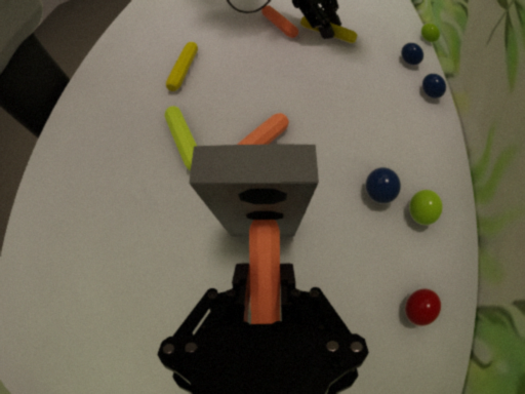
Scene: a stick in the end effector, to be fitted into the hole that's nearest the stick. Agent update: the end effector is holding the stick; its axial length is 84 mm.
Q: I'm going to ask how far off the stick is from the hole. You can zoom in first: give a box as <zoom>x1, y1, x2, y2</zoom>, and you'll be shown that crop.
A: <zoom>160, 170, 330, 340</zoom>
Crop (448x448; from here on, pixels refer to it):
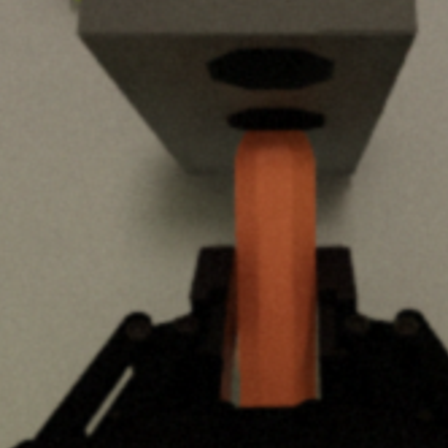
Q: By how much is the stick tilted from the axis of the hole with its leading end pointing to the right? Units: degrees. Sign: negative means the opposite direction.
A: -1
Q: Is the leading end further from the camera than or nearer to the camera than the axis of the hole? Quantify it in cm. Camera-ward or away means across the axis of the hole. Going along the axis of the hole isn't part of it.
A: Can't tell exactly from this view: probably between 0.3 cm nearer and 0.8 cm further. A closer look or another angle would help.
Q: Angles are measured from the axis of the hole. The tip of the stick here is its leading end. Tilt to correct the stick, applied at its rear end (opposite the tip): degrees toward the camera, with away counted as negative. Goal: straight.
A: 14°
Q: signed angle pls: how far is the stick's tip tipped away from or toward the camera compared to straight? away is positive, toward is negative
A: -14°
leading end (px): [274, 130]
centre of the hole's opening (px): [275, 121]
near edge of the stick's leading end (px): [274, 130]
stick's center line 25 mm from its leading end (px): [276, 235]
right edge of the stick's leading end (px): [306, 130]
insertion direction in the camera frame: [0.01, -0.94, 0.33]
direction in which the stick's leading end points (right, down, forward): [-0.01, -1.00, 0.09]
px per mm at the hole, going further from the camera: 1.1
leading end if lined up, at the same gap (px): [275, 128]
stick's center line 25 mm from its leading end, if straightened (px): [273, 236]
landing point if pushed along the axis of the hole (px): [274, 123]
